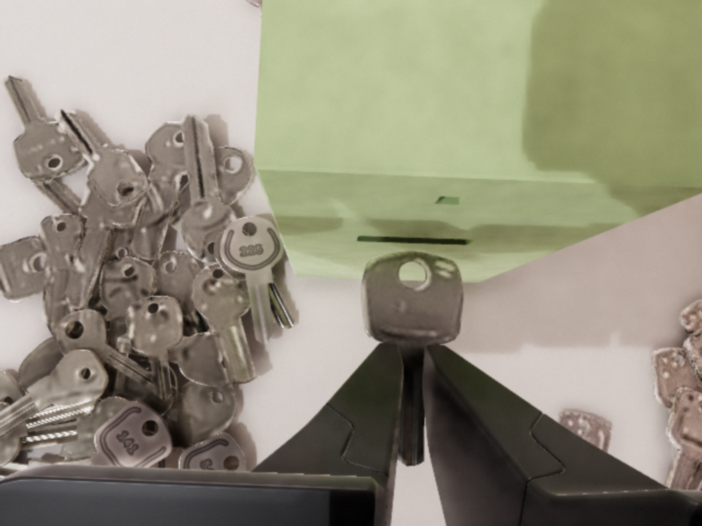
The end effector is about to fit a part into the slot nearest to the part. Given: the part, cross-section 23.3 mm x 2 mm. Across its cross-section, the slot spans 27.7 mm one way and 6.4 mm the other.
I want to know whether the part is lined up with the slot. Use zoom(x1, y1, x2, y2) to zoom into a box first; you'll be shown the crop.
zoom(210, 106, 630, 526)
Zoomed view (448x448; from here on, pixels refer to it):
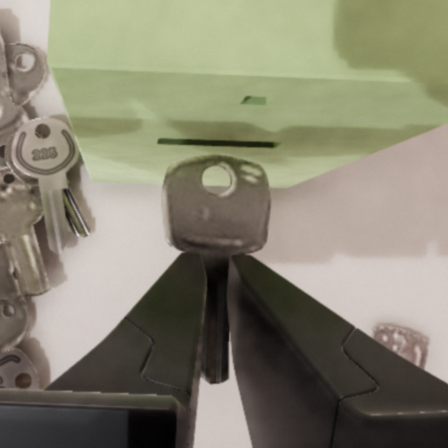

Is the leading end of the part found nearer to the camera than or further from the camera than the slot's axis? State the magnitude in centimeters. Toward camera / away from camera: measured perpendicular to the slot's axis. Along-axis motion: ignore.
0.44 cm nearer

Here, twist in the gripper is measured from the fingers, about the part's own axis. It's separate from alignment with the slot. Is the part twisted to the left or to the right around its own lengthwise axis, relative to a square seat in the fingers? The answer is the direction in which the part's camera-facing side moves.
right

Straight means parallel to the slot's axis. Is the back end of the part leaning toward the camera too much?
Yes

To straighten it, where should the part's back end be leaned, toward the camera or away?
It should be leaned away from the camera.

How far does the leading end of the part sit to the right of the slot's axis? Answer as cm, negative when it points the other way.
-0.03

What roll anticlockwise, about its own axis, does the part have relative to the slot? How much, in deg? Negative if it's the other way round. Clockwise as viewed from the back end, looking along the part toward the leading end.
1

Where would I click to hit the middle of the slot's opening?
(218, 143)

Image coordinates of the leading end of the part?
(217, 155)

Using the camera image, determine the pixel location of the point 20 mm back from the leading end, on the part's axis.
(215, 248)

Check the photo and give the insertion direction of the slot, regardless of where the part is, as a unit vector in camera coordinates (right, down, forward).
[0.02, -0.99, 0.16]

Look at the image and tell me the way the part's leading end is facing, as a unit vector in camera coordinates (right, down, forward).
[0.04, -0.98, 0.19]

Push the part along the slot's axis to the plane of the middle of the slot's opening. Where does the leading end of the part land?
(217, 139)

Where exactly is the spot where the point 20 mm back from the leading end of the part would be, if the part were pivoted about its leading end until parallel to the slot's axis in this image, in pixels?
(216, 248)
